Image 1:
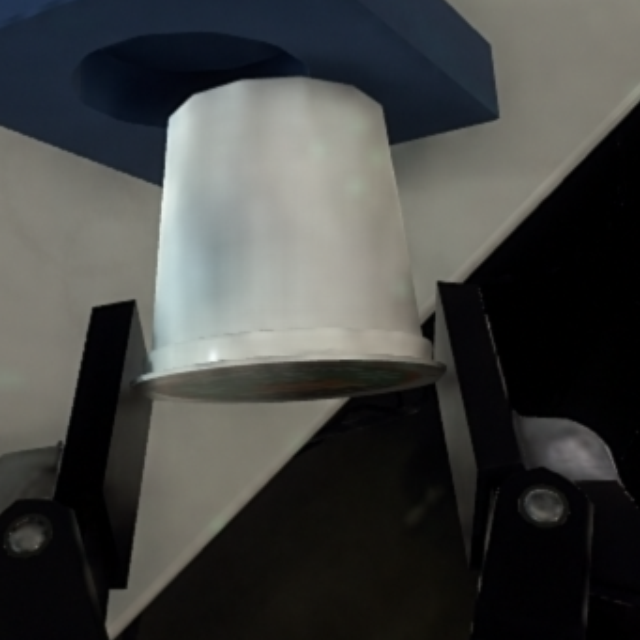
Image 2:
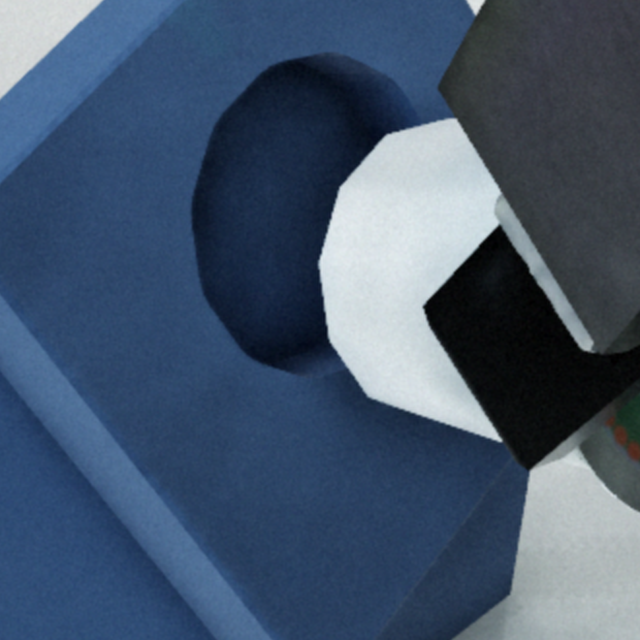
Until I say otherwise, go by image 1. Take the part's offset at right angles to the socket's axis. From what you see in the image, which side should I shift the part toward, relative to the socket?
The left

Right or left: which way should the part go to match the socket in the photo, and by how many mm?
Left, 14 mm

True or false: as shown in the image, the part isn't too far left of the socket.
True

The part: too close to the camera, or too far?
Too far

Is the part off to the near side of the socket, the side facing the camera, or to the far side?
far

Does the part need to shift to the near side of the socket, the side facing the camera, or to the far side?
near
